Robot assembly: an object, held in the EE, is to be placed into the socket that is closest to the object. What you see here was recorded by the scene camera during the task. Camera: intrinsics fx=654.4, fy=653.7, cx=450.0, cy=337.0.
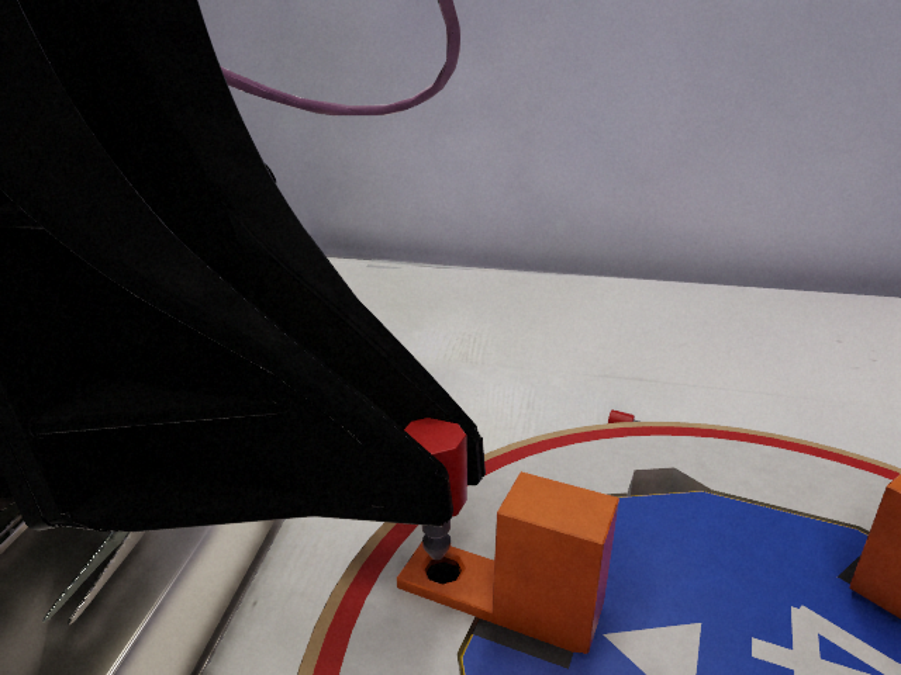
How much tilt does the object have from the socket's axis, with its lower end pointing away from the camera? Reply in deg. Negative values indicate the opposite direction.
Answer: 1
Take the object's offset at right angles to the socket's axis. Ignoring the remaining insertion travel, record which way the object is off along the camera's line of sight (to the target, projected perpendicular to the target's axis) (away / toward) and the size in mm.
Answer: Toward, 2 mm
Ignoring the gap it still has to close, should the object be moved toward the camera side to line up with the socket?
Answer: No
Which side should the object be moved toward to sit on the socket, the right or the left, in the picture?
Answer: right
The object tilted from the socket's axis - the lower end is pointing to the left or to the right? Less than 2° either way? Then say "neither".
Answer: neither
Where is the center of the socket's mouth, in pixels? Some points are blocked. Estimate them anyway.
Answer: [443, 567]
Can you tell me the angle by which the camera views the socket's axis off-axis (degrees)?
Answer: 45
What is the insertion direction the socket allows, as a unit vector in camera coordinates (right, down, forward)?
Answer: [-0.01, 0.90, 0.43]
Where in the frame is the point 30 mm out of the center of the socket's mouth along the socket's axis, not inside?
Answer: [443, 454]
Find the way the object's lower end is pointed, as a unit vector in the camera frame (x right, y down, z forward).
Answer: [0.02, 0.90, 0.44]
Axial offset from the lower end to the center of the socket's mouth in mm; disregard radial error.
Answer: 5 mm
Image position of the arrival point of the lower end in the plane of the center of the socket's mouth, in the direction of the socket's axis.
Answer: [437, 573]
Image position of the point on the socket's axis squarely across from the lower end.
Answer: [443, 550]
